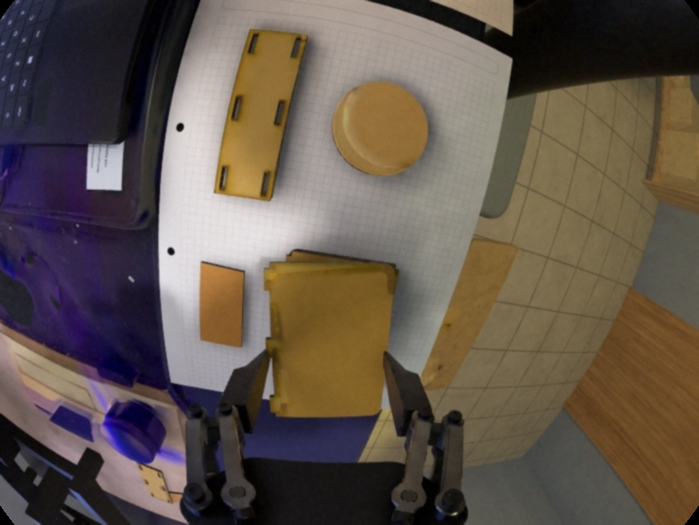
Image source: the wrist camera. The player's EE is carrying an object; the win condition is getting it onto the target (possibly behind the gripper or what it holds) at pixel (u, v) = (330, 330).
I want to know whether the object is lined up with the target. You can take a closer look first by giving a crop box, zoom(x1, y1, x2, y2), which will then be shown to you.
zoom(190, 150, 440, 400)
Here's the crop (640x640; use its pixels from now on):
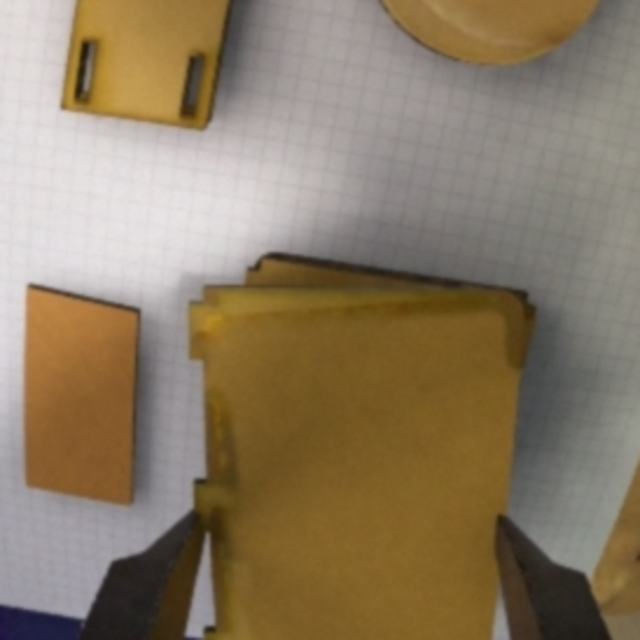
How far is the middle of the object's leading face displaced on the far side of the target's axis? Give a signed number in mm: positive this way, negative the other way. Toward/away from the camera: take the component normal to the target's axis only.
-3
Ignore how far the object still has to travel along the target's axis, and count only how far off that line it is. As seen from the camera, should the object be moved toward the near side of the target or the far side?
far
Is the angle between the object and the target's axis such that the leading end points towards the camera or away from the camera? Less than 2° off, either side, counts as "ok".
Away
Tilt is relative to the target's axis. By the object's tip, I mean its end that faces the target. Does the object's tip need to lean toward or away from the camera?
It needs to lean toward the camera.
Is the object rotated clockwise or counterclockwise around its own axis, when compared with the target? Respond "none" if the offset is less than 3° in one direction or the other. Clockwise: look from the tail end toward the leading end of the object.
Counterclockwise
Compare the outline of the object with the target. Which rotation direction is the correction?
Clockwise
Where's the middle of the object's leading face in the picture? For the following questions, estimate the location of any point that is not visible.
(351, 505)
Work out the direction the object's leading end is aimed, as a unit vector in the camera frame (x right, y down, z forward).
[-0.10, -0.16, 0.98]
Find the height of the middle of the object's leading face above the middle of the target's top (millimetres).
24 mm
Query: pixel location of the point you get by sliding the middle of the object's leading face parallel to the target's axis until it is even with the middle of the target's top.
(347, 452)
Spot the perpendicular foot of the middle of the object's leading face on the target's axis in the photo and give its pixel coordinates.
(365, 515)
